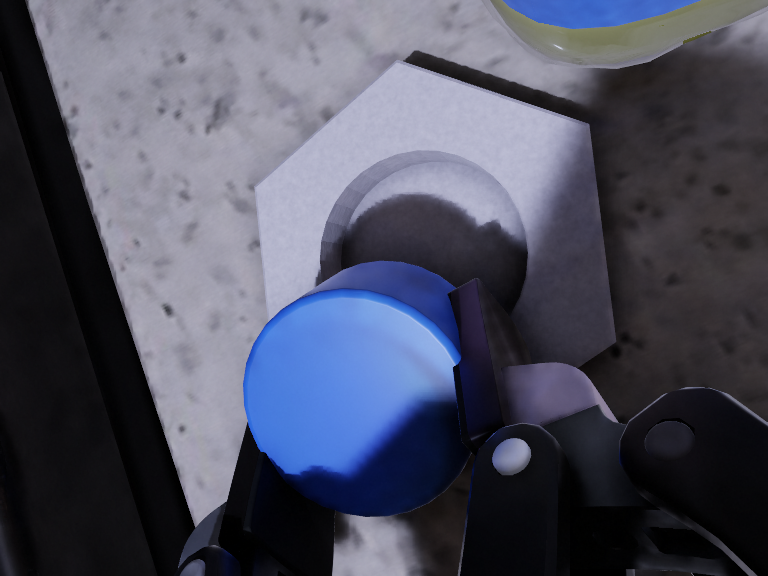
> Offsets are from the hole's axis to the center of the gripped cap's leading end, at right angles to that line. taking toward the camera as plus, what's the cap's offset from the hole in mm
-5.5 mm

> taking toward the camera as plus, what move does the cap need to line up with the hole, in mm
+5.5 mm

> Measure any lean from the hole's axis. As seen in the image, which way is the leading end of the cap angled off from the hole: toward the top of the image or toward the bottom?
top

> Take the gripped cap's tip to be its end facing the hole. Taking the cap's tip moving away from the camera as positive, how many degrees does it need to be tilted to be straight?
-2°

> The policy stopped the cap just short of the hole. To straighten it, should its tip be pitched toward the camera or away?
Its tip should be pitched toward the camera.

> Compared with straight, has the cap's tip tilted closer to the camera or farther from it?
Farther from the camera.

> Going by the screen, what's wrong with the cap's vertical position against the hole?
It's low
